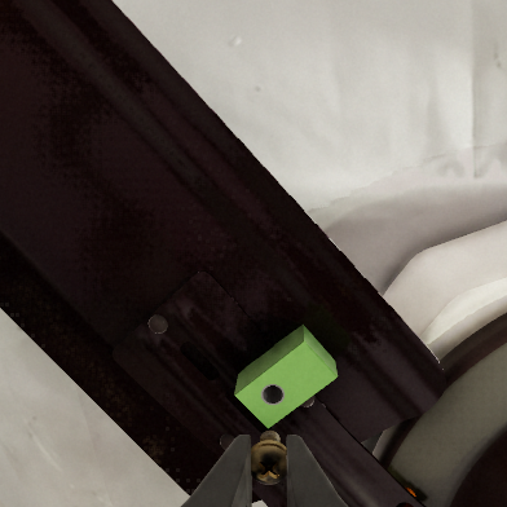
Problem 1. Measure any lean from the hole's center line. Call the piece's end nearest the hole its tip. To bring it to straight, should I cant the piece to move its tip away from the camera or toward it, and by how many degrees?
Tip toward the camera, 4.5°
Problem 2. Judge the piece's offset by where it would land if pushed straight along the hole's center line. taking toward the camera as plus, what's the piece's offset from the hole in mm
-1.7 mm
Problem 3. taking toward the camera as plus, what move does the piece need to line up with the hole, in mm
+1.7 mm
